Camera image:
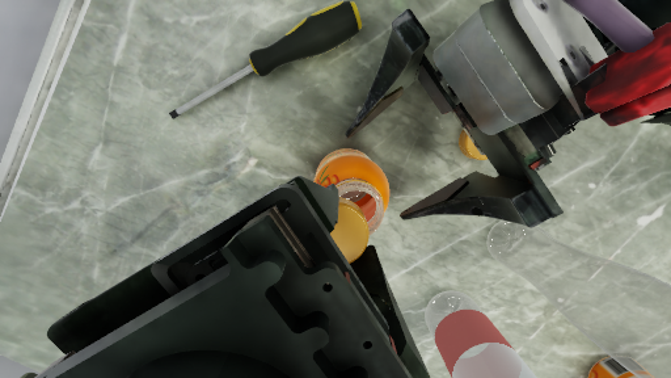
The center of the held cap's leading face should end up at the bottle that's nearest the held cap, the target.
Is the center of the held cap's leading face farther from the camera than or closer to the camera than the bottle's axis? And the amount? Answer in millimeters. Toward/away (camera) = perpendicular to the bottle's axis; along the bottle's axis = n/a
5.3 mm farther
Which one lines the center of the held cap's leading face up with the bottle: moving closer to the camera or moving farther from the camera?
closer
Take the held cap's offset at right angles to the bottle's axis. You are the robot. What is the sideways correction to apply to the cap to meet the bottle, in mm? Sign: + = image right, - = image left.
+14.6 mm
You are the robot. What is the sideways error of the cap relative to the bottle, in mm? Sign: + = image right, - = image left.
-14.6 mm
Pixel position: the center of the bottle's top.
[356, 214]
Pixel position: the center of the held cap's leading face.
[334, 228]
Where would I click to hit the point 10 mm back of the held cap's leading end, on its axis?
[335, 234]
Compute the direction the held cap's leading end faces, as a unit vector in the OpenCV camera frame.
[-0.05, -0.20, 0.98]
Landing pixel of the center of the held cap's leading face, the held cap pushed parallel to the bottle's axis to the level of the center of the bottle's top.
[334, 225]
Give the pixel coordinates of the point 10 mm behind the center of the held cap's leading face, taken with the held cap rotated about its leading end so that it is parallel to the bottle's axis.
[334, 234]
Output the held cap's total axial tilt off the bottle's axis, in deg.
3
